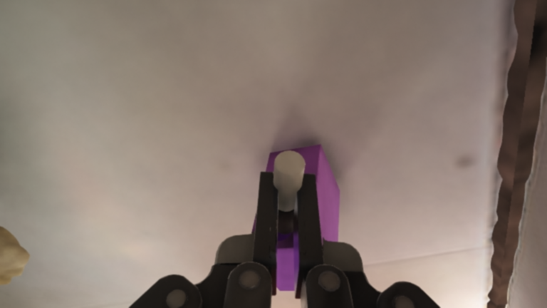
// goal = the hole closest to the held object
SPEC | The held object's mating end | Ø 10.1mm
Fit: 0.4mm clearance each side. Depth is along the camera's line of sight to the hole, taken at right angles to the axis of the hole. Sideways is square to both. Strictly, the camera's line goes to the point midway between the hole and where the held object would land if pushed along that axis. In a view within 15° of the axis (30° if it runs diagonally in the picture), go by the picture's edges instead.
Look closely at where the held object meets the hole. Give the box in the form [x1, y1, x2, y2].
[230, 140, 350, 260]
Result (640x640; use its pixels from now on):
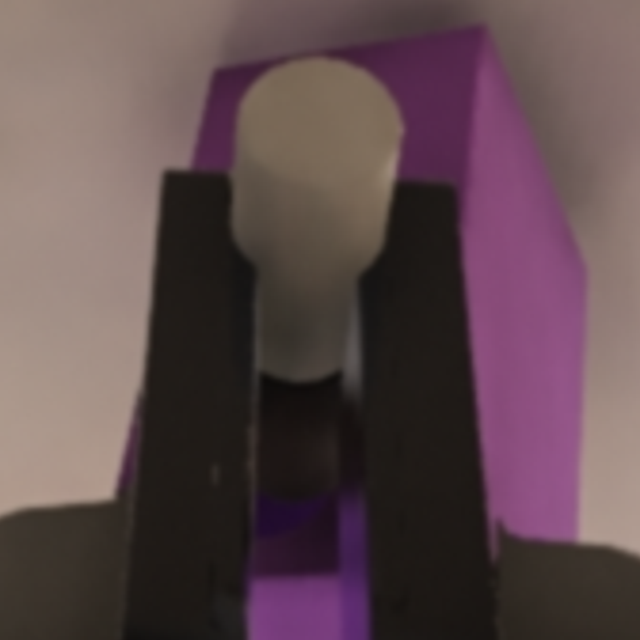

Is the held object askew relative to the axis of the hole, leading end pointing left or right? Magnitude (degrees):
14 degrees left

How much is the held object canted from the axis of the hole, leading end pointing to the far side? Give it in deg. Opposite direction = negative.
19

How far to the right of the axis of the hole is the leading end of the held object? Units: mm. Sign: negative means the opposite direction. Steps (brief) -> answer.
Leading end at (293, 448), hole at (271, 479)
Gap along the axis ≈ 3.3 mm
Pushed straight in, it lands at (308, 471)
Its miss has a component of 35.1 px right
Scale that way ≈ 12.53 px/mm
Offset = 35.1 / 12.53 = 2.8 mm
=> 2.8

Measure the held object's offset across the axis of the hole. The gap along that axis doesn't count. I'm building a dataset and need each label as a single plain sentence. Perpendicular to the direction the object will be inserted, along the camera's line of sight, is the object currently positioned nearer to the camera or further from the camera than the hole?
It is positioned nearer to the camera.

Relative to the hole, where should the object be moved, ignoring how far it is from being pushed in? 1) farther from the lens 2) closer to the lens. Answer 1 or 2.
1

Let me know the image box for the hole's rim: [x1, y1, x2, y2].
[208, 422, 336, 538]

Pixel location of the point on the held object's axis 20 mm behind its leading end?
(296, 322)

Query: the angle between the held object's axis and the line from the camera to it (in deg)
26

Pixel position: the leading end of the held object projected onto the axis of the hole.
(257, 456)

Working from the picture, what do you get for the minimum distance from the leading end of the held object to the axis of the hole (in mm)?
3.1
